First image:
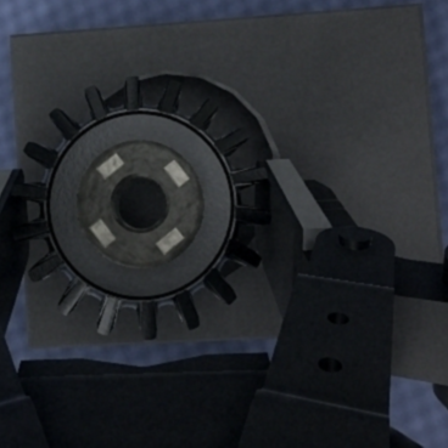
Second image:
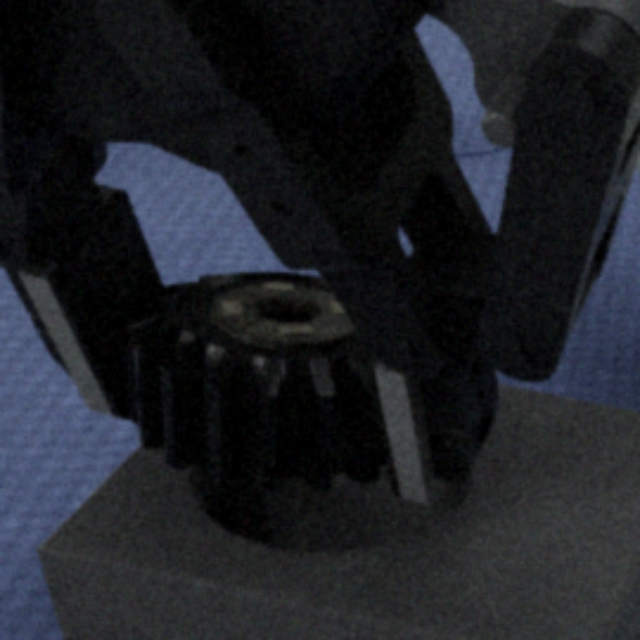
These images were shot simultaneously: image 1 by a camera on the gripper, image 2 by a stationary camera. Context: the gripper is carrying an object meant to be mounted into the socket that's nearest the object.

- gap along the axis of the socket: 10.4 mm
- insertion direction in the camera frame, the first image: [0.08, 0.03, 1.00]
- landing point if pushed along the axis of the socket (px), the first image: [143, 201]
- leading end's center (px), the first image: [140, 206]
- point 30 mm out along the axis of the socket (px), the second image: [321, 324]
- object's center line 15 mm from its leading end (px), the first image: [140, 204]
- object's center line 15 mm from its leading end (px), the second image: [286, 349]

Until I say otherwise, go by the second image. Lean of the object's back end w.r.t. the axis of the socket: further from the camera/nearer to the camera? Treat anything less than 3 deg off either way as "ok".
further

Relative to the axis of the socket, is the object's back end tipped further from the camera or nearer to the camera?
further
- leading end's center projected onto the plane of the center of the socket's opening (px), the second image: [292, 470]

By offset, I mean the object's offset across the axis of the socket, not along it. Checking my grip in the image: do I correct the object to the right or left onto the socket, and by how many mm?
Right, 8.3 mm

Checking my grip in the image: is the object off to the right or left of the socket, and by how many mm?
Left, 8.3 mm
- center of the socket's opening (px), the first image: [170, 180]
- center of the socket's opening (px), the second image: [337, 464]

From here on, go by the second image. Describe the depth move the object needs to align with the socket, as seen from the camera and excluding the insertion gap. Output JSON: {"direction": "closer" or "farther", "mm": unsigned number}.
{"direction": "farther", "mm": 0.8}

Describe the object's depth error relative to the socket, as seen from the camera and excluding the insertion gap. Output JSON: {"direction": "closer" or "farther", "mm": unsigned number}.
{"direction": "closer", "mm": 0.8}
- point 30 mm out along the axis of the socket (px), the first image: [168, 192]

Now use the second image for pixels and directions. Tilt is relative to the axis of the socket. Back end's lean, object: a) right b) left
a
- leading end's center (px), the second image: [285, 424]
